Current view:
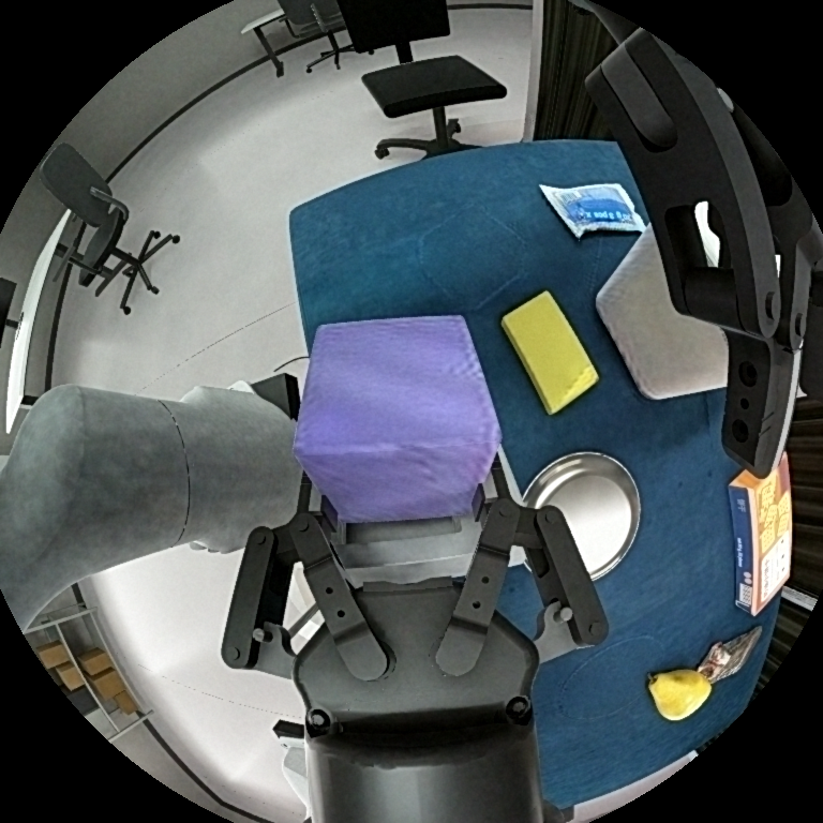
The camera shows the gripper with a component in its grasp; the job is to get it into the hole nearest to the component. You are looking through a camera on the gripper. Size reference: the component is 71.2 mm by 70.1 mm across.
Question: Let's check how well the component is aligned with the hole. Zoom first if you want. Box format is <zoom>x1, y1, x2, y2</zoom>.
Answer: <zoom>180, 230, 510, 560</zoom>
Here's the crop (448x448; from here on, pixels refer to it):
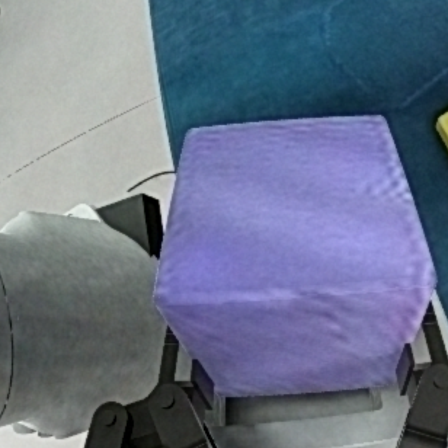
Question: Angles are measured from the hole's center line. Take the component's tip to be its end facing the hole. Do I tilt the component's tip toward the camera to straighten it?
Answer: Yes.
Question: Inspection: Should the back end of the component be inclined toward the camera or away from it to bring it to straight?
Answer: The back end should be inclined 10° away from the camera.
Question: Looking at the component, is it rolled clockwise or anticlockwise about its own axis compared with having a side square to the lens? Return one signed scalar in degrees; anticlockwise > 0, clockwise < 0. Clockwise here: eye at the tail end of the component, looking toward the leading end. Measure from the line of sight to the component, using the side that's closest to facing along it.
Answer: -2
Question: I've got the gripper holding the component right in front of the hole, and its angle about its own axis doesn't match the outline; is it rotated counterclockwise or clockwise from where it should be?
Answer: It's rotated 2° clockwise from where it should be.
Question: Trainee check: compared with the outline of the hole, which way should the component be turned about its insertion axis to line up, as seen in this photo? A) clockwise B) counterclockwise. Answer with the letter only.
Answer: B
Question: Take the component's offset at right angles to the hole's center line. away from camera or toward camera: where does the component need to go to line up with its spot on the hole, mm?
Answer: toward camera, 2.8 mm
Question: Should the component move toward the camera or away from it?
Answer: toward
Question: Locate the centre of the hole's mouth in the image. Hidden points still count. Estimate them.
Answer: (289, 348)
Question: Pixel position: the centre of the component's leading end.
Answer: (300, 314)
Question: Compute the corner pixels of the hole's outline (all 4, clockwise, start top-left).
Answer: (216, 297), (354, 282), (383, 409), (209, 426)
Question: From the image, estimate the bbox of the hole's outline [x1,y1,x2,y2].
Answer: [209, 282, 383, 426]
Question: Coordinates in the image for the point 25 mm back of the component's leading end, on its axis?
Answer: (297, 281)
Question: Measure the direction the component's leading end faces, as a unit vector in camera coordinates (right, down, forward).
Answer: [0.02, 0.62, 0.78]
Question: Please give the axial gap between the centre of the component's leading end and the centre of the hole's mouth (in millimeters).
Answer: 20.0
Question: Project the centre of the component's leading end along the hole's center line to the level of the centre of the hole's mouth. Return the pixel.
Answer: (303, 341)
